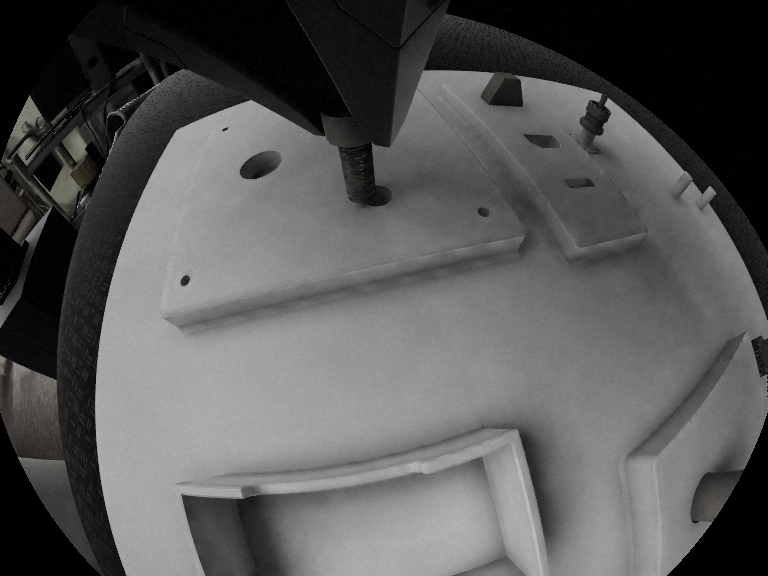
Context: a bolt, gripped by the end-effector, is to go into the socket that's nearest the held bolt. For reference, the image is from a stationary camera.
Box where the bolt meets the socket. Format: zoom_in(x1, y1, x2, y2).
zoom_in(270, 60, 450, 240)
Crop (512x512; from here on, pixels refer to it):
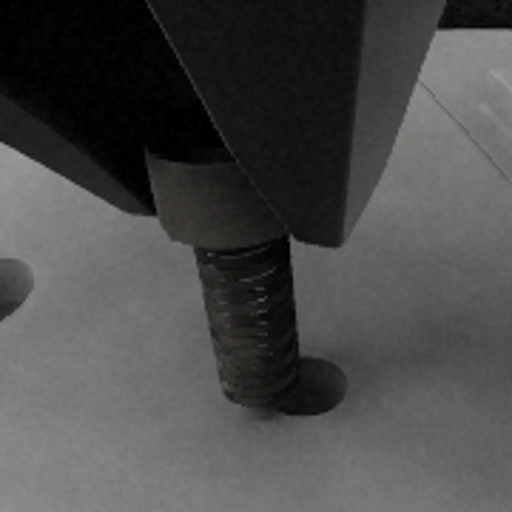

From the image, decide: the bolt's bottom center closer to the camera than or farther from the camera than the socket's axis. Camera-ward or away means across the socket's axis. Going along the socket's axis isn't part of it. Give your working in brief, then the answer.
Bottom at x=260, y=378, socket at x=304, y=384
Gap along the axis ≈ 2.6 mm
Pushed straight in, it lands at x=262, y=396
Its miss has a component of 8.1 px closer to the camera
Scale that way ≈ 6.61 px/mm
Offset = 8.1 / 6.61 = 1.2 mm
Answer: closer

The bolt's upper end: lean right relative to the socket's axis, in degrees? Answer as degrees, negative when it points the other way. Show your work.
Bottom at x=260, y=378
20 mm back along its center line: x=237, y=211
If it were straight, that would be at x=240, y=209
The difference has a component of 3.9 px left
At about 12.16 px/mm, that's 3.9 / 12.16 = 0.3 mm
Its upper end leans asin(0.3 / 20) = 1° that way, so its bottom points right
Answer: -1

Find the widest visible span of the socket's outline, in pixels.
86 px

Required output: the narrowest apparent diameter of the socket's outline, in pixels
58 px

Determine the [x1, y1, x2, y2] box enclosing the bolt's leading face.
[220, 351, 301, 407]

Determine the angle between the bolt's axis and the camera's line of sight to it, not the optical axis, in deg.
46°

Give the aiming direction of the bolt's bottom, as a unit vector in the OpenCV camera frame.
[0.04, 0.44, 0.89]
